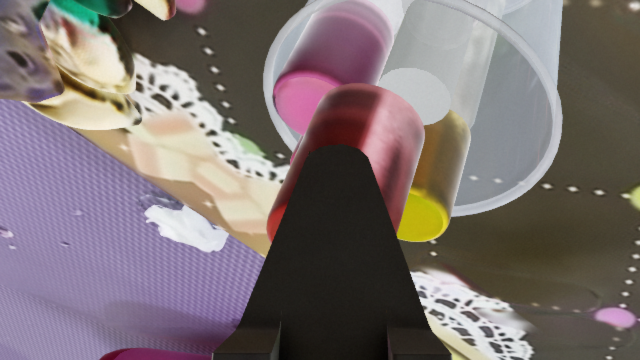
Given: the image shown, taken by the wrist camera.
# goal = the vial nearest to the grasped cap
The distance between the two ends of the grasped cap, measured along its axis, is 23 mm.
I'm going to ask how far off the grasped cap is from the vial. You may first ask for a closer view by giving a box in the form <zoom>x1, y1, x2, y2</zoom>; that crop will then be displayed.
<zoom>260, 0, 510, 250</zoom>
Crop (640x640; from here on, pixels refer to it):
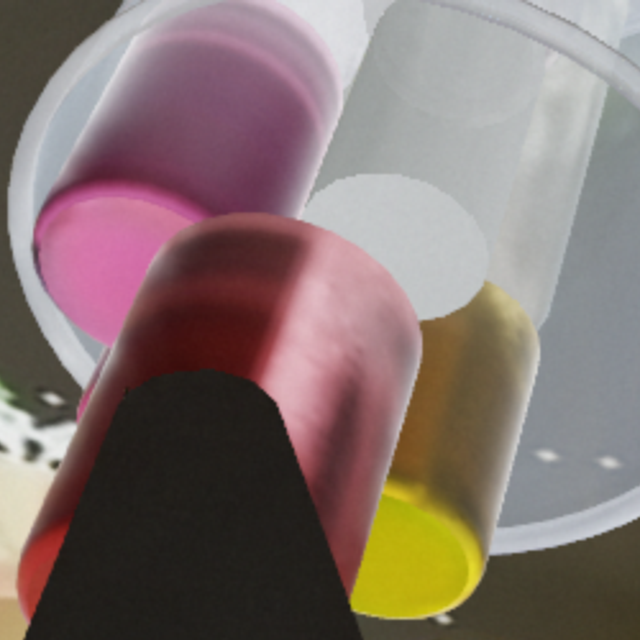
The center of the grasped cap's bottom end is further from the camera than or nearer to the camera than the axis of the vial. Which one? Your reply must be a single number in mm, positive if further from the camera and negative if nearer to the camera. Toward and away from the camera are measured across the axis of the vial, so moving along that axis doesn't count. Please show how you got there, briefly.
Leading end at (280, 323), vial at (391, 249)
Gap along the axis ≈ 13.1 mm
Pushed straight on, it lands at (335, 183)
Its miss has a component of 44.0 px nearer to the camera
Scale that way ≈ 11.74 px/mm
Offset = 44.0 / 11.74 = 3.7 mm
Final answer: -3.7
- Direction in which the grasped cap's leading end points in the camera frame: [0.30, -0.73, 0.62]
